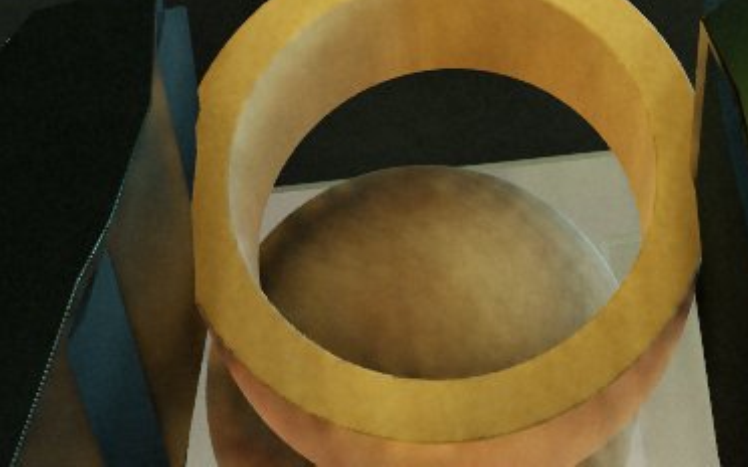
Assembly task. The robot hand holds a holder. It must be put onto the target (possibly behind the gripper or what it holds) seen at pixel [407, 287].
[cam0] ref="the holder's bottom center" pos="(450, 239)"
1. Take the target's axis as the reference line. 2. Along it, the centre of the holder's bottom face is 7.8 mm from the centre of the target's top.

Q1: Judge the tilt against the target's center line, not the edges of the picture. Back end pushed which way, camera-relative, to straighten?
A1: Away from the camera.

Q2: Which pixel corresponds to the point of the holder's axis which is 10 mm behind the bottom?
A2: (444, 189)

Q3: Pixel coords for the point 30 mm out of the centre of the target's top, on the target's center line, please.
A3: (379, 112)

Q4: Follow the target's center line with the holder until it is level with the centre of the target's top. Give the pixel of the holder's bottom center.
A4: (453, 278)

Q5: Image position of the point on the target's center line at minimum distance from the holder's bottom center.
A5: (400, 248)
